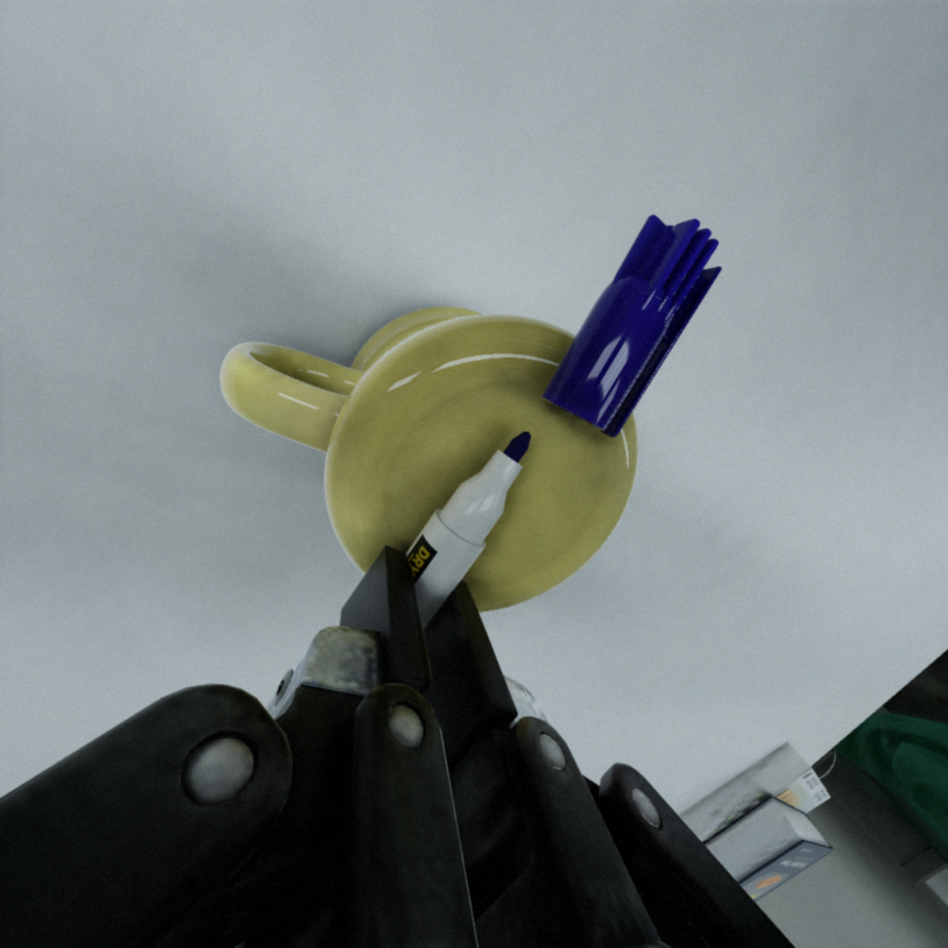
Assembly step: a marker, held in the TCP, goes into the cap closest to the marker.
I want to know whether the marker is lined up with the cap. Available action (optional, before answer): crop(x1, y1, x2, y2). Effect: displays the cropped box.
crop(450, 370, 630, 550)
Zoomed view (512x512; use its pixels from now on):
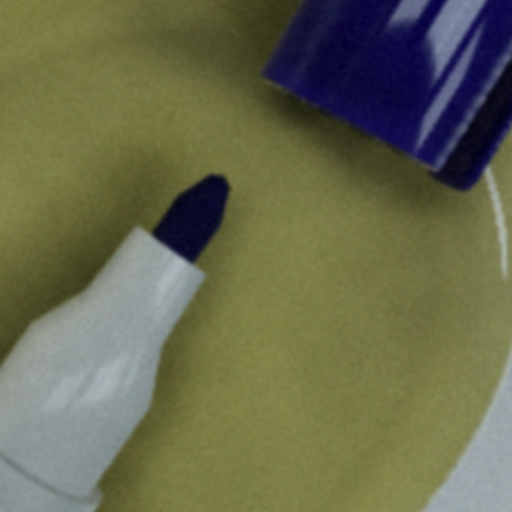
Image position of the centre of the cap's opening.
(346,124)
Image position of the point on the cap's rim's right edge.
(422,165)
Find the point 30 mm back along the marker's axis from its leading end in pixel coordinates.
(21,462)
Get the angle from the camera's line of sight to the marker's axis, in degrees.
86 degrees
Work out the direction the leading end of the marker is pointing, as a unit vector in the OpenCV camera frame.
[0.57, -0.81, -0.12]
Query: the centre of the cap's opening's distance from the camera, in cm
7.8 cm
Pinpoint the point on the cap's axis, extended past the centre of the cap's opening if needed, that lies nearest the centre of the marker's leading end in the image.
(291,215)
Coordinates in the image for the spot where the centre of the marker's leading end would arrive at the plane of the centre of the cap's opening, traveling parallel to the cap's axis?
(274,86)
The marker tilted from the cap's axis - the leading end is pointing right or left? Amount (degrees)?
Right, 5 degrees
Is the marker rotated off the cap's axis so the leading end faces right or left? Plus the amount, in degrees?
Right, 5 degrees
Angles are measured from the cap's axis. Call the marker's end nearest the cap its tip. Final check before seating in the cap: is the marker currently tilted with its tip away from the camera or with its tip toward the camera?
It is tilted with its tip 10° away from the camera.
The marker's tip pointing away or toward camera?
away
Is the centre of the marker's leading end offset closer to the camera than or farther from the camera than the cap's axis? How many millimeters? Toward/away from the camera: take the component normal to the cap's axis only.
Can't tell exactly from this view: somewhere between 6.0 mm closer and 14.0 mm farther. A closer look or another angle would help.
